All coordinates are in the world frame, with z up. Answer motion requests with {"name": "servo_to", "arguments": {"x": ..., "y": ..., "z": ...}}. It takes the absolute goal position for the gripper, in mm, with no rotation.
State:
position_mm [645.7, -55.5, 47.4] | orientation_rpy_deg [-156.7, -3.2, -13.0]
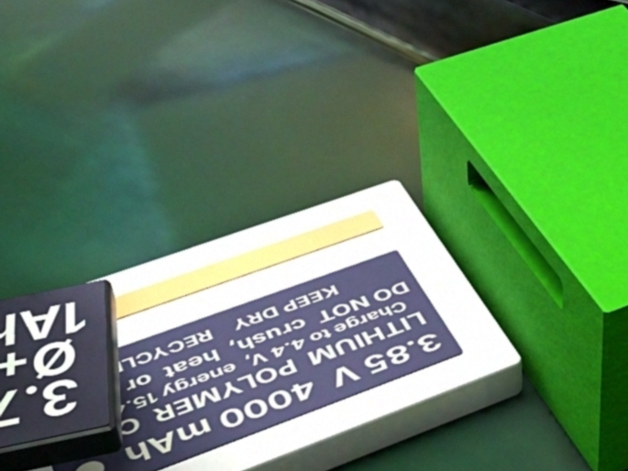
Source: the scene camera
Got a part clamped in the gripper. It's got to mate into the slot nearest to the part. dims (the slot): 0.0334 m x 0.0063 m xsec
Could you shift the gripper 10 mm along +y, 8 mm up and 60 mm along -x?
{"name": "servo_to", "arguments": {"x": 585.7, "y": -45.5, "z": 55.4}}
